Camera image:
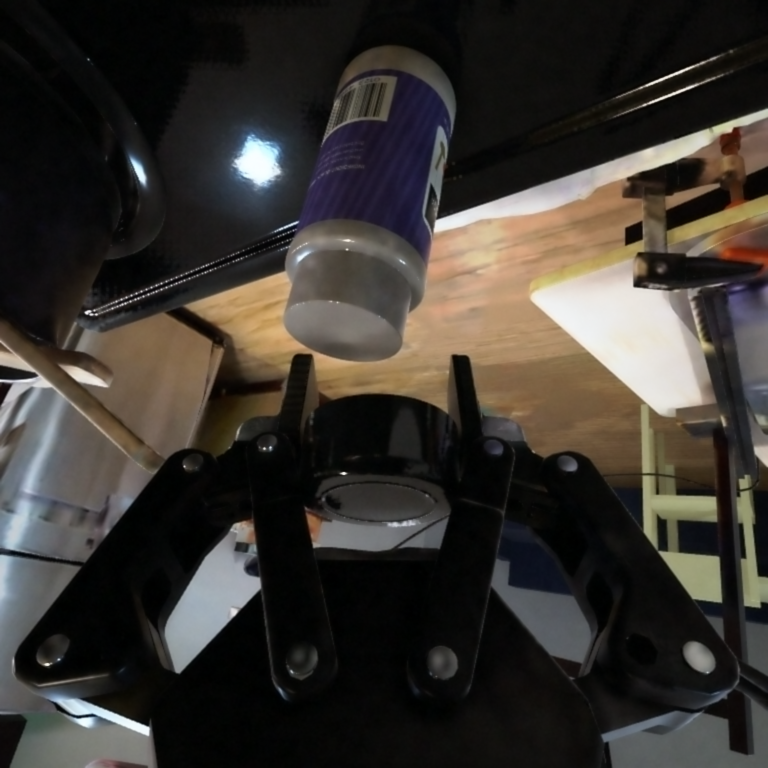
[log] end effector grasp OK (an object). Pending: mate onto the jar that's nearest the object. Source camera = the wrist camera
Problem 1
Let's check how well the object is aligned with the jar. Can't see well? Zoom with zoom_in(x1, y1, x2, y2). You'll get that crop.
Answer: zoom_in(170, 200, 600, 630)
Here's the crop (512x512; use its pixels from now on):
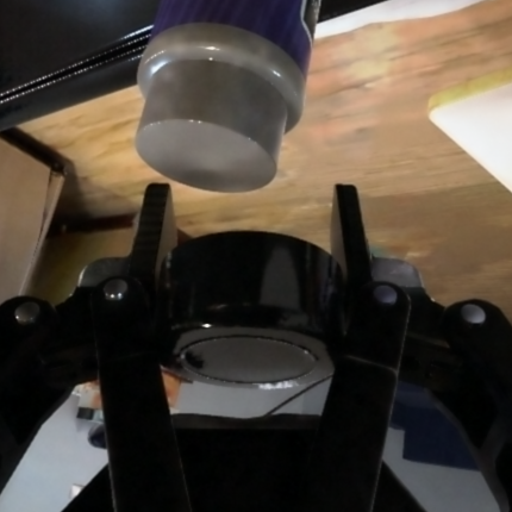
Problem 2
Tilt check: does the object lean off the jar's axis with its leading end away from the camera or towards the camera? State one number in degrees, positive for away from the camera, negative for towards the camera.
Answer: 11
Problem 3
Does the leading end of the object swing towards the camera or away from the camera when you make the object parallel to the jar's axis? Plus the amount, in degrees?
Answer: Towards, 11°
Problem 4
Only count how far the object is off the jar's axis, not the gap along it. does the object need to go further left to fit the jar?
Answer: yes
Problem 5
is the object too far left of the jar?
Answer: no
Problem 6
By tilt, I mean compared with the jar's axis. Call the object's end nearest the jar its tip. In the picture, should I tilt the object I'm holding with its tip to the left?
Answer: No
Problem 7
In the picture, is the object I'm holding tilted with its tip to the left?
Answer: Yes
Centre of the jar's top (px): (205, 160)
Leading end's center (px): (251, 277)
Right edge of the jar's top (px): (276, 176)
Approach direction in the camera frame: [0.17, -0.91, 0.38]
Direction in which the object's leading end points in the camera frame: [0.03, -0.84, 0.54]
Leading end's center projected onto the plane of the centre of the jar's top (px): (271, 171)
